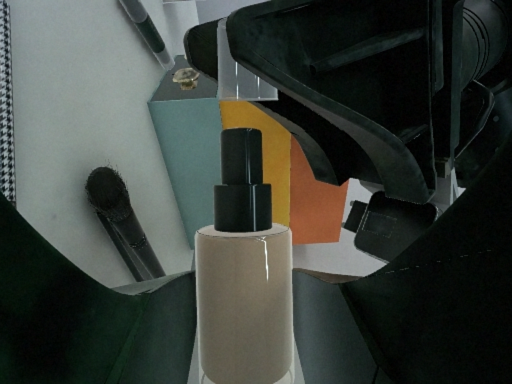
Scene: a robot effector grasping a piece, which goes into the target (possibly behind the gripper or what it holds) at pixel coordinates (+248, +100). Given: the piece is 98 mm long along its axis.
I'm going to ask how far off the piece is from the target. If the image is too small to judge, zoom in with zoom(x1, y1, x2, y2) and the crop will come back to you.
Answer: zoom(90, 10, 330, 250)
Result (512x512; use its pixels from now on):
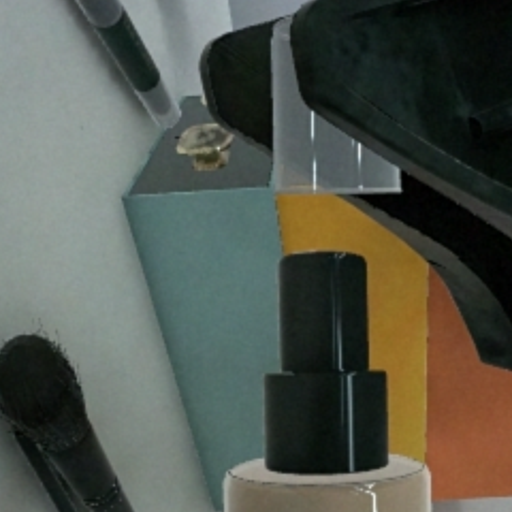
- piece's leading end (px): (321, 256)
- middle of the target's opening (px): (337, 192)
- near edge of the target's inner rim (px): (338, 192)
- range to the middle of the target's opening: 12.1 cm
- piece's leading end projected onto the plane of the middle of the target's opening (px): (320, 192)
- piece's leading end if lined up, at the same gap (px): (338, 256)
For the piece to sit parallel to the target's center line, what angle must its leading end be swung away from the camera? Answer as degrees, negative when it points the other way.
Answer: -14
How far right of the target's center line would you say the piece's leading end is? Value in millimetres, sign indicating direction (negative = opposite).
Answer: -3.1
